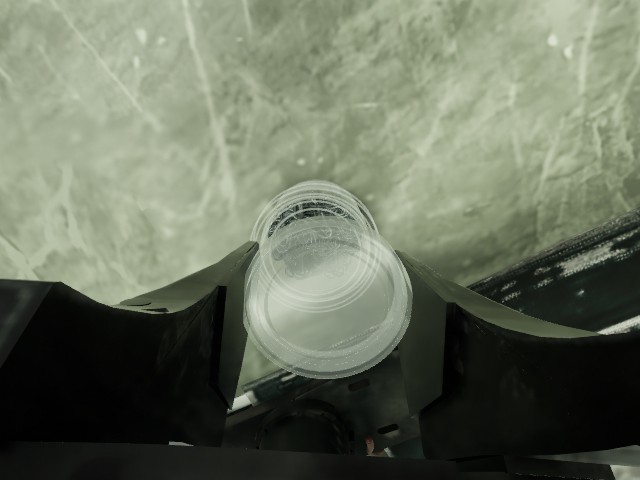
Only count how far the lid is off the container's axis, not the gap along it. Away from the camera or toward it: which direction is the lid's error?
Away from the camera.

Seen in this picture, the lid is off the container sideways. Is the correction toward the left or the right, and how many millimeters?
Toward the left, 4.3 mm

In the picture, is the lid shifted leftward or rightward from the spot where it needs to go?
It's shifted rightward.
